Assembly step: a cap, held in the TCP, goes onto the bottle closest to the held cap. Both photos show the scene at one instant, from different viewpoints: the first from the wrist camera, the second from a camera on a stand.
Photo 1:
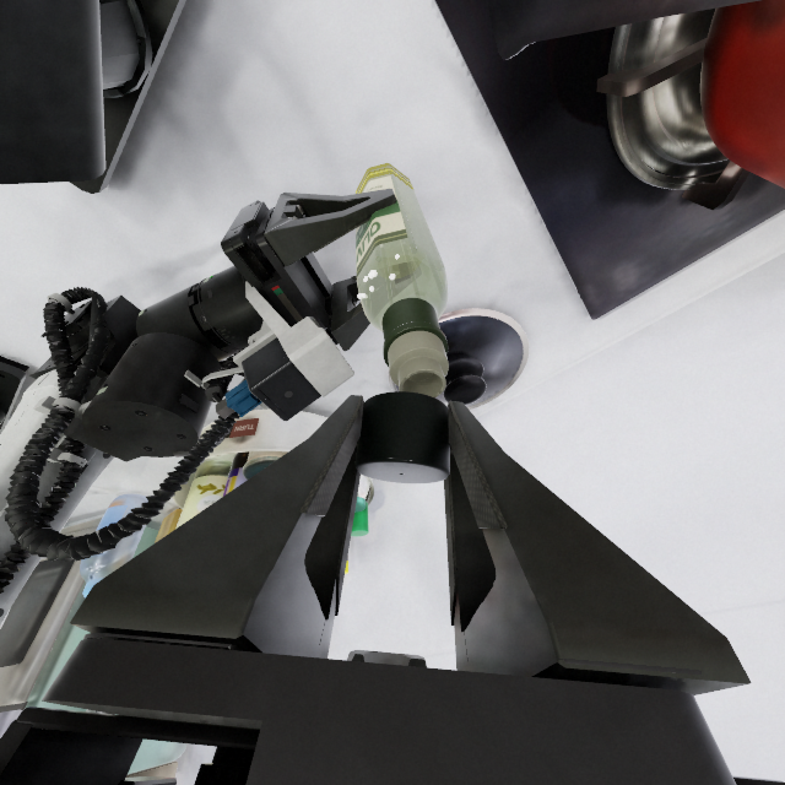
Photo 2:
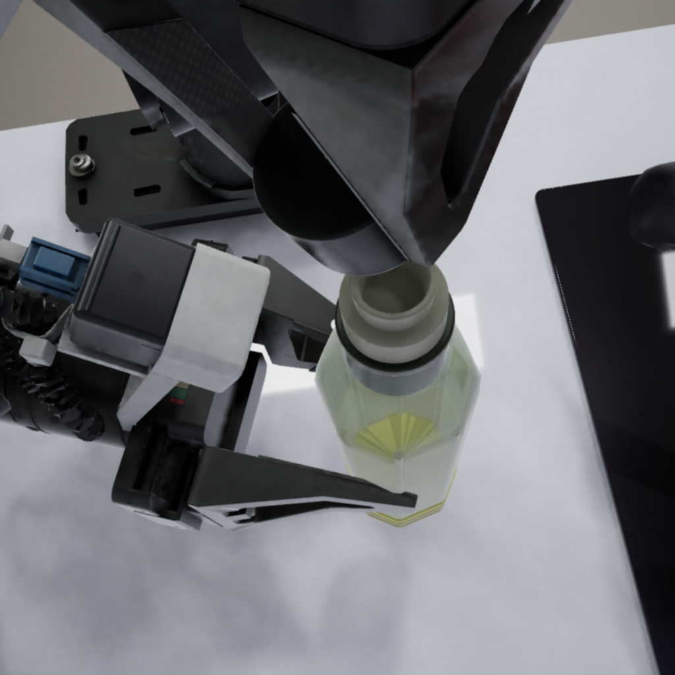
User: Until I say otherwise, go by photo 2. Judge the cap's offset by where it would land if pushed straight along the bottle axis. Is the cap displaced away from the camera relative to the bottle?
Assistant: Yes
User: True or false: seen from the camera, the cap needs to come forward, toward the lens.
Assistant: True
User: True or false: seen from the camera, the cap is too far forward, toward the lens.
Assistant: False
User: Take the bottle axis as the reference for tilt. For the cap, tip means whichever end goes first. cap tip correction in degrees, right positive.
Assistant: -17
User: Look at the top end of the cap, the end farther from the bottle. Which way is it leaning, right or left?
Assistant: Left
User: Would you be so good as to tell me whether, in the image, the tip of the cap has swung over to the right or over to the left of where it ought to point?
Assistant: It has swung 17° over to the right.
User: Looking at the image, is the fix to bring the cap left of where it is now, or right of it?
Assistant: The fix is to bring it right.
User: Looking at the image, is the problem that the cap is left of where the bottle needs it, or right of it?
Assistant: It's left of it.
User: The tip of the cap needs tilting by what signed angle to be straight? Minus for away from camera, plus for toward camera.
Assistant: +6°
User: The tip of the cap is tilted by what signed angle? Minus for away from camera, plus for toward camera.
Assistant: -6°
